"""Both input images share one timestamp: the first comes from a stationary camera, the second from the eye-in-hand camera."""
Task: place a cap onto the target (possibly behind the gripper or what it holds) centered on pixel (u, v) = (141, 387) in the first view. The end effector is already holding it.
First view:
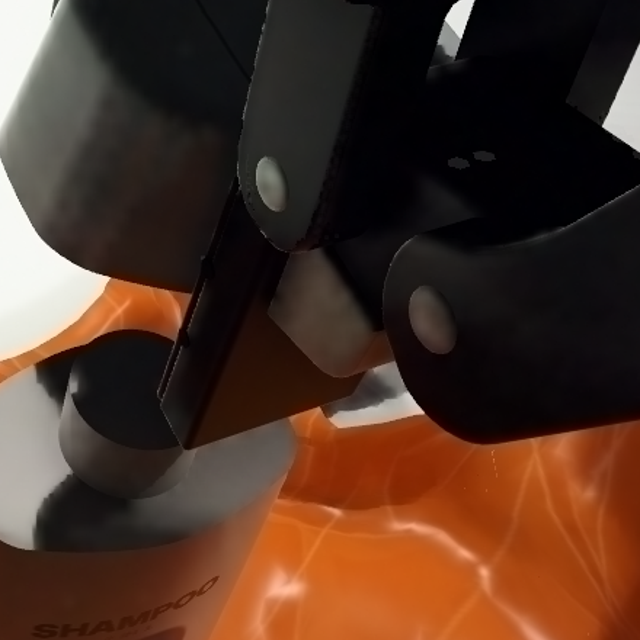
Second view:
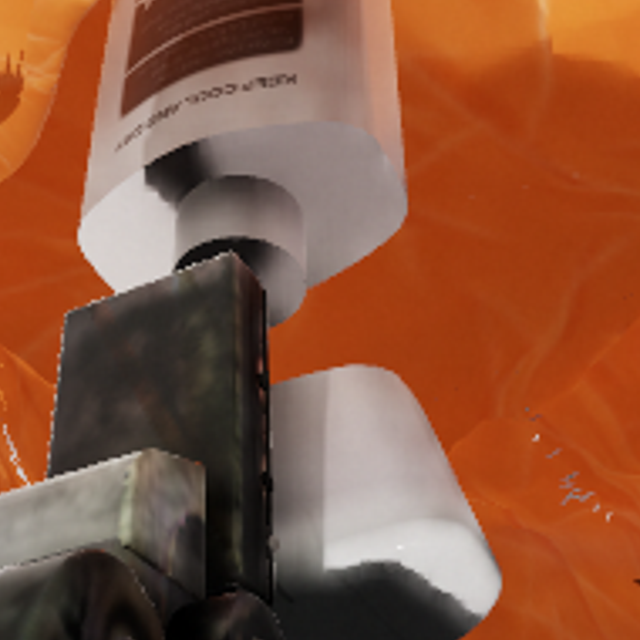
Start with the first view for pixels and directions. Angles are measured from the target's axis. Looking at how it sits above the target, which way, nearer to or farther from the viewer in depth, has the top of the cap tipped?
Away from the viewer

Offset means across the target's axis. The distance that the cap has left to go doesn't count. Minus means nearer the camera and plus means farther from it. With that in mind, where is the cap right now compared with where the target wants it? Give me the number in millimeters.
+2.4 mm

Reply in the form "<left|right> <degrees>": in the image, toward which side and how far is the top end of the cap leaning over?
right 13

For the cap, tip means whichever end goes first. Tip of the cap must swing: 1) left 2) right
2
